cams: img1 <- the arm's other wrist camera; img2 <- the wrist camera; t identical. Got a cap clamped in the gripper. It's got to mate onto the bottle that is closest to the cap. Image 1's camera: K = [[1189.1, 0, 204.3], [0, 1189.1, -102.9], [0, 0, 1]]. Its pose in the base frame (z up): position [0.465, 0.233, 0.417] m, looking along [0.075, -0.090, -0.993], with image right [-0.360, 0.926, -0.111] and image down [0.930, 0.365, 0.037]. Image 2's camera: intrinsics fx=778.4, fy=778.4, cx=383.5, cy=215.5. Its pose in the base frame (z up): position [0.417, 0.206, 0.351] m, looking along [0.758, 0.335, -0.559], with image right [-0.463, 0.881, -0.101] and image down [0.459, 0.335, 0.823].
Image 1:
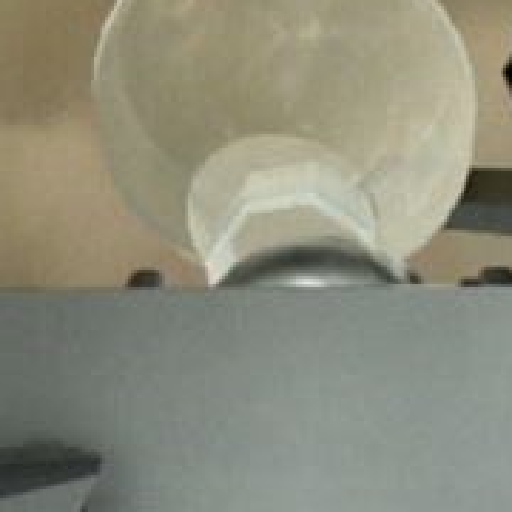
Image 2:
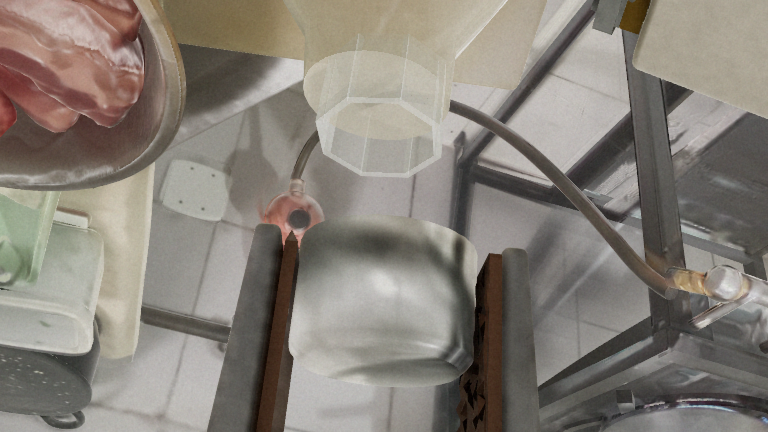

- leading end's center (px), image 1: [322, 355]
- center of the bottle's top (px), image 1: [295, 281]
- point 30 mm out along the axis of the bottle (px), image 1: [285, 378]
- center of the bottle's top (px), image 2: [379, 140]
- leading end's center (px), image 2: [388, 252]
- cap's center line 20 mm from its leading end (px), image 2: [378, 368]
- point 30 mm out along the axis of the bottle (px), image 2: [361, 279]
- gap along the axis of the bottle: 24.2 mm
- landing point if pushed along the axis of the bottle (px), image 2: [401, 142]
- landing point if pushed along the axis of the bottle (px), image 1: [325, 280]
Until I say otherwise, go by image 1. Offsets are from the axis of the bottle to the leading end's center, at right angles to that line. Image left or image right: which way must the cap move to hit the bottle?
Image left
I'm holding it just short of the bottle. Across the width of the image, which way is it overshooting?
To the right.
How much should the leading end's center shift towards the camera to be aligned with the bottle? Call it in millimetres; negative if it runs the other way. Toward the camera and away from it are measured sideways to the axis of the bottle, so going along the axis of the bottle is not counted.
-0.5
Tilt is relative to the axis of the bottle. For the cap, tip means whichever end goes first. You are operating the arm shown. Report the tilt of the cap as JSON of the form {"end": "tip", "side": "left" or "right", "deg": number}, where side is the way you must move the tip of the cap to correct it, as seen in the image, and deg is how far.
{"end": "tip", "side": "right", "deg": 2.3}
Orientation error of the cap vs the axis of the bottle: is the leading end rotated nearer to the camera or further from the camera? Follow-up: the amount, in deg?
nearer, 9.0°
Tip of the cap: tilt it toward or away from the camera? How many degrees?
Away, 9.0°
